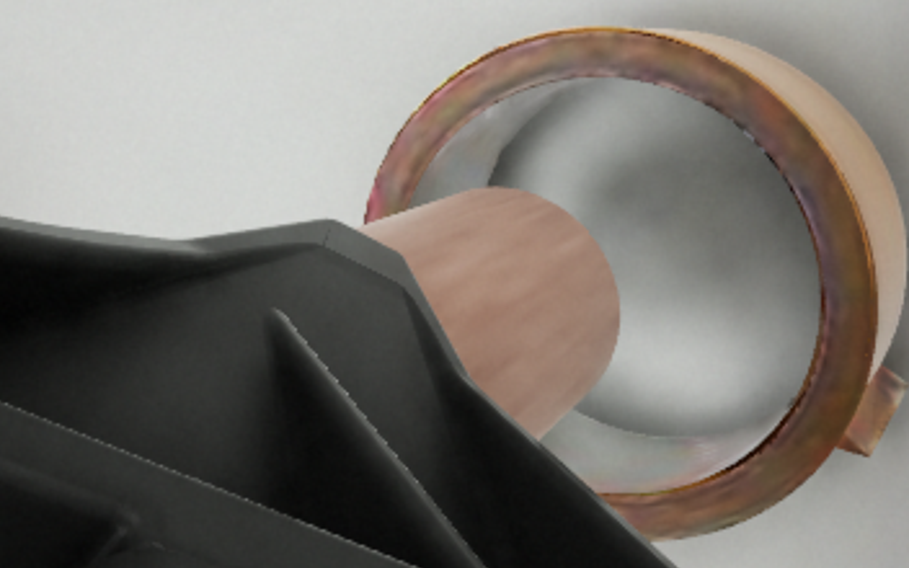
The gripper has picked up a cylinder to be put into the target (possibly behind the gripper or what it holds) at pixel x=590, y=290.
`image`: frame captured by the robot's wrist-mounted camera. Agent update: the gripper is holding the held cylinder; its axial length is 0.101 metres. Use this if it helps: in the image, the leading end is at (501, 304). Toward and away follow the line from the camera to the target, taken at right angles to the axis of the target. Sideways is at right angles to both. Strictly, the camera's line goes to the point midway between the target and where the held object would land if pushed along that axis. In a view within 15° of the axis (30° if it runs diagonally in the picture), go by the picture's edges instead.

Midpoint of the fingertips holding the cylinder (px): (253, 363)
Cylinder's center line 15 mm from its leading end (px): (469, 322)
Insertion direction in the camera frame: [0.55, -0.12, 0.83]
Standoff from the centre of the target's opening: 1.03 cm
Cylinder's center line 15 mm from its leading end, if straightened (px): (468, 320)
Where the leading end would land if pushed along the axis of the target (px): (521, 294)
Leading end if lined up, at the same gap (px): (572, 301)
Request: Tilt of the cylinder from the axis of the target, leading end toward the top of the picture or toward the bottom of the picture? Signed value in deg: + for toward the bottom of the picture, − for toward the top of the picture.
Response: -1
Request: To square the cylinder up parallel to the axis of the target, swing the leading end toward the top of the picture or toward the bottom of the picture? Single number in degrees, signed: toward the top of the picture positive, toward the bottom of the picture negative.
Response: -1
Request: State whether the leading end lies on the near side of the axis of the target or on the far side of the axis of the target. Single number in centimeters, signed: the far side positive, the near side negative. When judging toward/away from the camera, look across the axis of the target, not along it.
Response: +1.21
